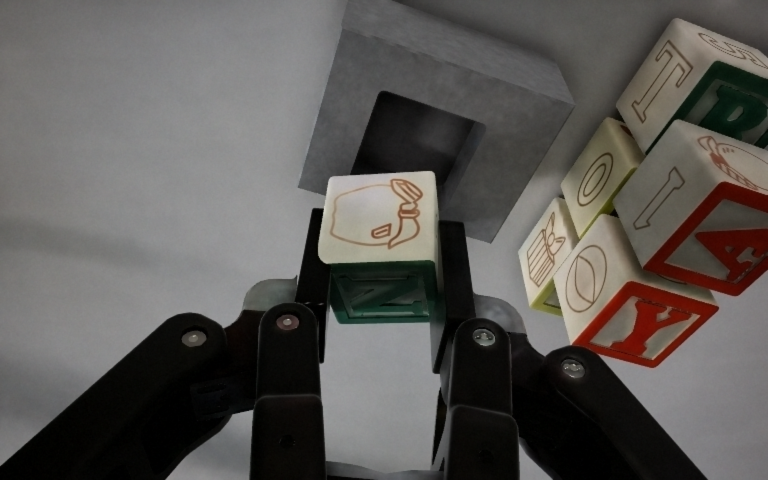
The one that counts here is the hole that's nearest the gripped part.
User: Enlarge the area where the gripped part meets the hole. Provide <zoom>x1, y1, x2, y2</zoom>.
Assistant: <zoom>220, 0, 550, 330</zoom>
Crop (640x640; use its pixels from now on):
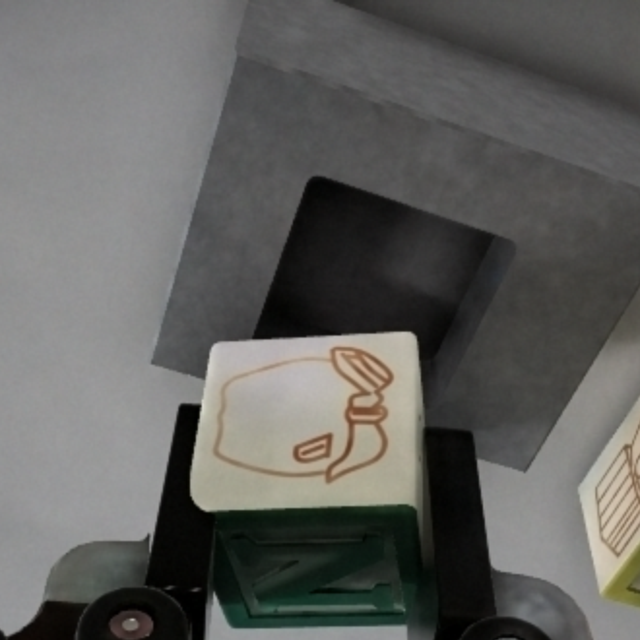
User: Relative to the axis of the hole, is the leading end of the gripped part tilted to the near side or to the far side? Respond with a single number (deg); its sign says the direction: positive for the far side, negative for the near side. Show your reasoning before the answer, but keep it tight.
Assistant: If it were straight, the gripped part would be seen about 37° from end-on
It's seen about 50° from end-on
Its back end leans 50 - 37 = 13° to the far side, so its leading end points to the near side
Answer: -13
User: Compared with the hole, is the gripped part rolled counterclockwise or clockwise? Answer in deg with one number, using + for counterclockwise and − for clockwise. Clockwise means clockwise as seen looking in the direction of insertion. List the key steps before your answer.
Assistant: Across its leading end, its midline runs from (230, 407) to (422, 397)
Matched to the hole, that would run from (231, 379) to (416, 424)
So it's rolled about 26° counterclockwise
Answer: 26
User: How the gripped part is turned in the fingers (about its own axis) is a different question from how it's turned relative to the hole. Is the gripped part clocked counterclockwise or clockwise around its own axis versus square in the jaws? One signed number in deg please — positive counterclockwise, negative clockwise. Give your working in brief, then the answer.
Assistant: Across its leading end, its midline runs from (230, 407) to (422, 397)
Square in the fingers, that would run from (228, 392) to (421, 412)
So it's rolled about 13° counterclockwise
Answer: 13
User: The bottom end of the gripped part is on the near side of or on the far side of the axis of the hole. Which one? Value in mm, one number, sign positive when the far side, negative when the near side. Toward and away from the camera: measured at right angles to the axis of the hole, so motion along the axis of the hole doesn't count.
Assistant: 13.4
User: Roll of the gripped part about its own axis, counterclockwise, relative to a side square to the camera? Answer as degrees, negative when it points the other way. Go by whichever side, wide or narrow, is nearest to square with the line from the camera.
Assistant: 10
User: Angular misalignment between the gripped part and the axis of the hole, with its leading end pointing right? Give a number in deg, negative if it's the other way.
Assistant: 0
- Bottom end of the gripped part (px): (325, 402)
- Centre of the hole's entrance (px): (377, 301)
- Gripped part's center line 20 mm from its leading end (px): (319, 510)
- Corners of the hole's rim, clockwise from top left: (310, 172), (521, 242), (435, 411), (246, 355)
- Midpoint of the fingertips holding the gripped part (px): (318, 468)
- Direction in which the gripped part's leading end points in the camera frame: [0.05, -0.80, 0.60]
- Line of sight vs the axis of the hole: 32 degrees
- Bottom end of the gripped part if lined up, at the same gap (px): (377, 329)
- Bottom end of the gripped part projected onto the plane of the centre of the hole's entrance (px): (327, 373)
